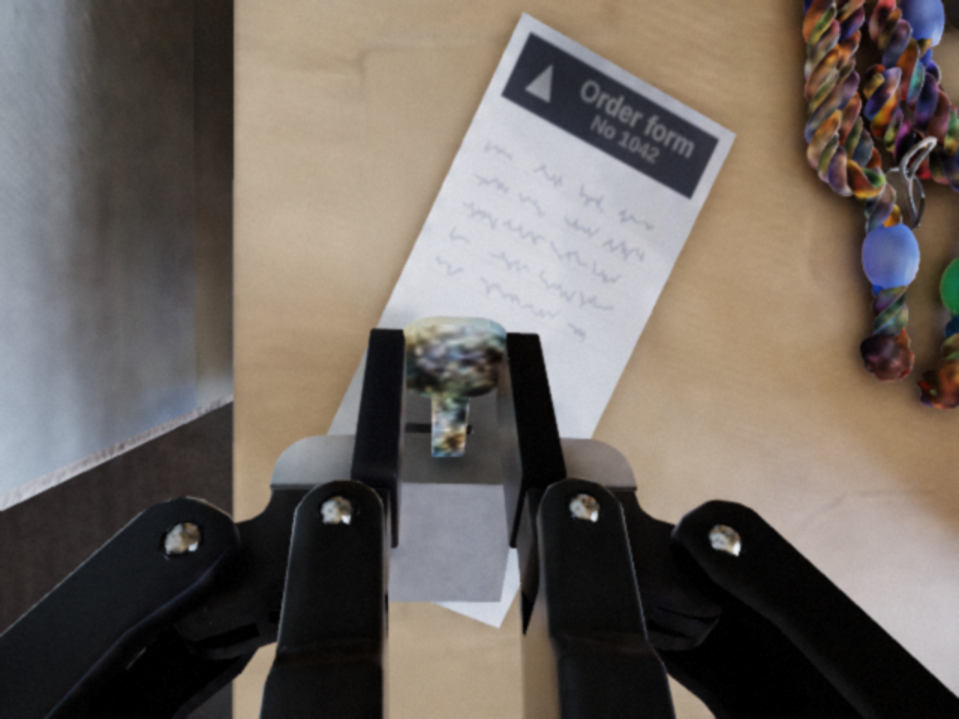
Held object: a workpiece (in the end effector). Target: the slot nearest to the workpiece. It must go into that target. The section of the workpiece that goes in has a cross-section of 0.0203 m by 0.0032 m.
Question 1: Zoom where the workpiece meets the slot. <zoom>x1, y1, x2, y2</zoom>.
<zoom>280, 160, 680, 560</zoom>
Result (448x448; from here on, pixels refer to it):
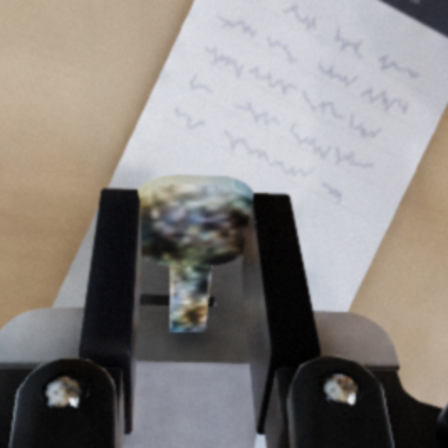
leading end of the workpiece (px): (187, 326)
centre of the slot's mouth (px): (173, 300)
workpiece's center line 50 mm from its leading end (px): (197, 193)
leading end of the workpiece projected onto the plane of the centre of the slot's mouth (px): (186, 330)
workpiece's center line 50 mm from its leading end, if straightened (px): (201, 132)
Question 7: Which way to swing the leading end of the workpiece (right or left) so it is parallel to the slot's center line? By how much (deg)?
0 degrees
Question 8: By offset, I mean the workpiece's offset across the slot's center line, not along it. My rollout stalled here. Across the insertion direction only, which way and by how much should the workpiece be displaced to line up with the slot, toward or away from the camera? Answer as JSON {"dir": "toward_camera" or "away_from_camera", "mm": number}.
{"dir": "away_from_camera", "mm": 11.3}
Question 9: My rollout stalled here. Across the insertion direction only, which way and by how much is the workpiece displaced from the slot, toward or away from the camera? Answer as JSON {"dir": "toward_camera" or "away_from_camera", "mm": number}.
{"dir": "toward_camera", "mm": 11.3}
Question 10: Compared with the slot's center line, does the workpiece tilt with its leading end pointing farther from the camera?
yes
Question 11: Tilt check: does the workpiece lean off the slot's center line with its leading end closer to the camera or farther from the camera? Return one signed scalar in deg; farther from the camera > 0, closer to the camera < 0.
22
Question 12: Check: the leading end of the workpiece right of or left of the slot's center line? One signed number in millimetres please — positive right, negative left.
3.8
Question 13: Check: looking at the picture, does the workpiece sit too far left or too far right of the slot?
Too far right
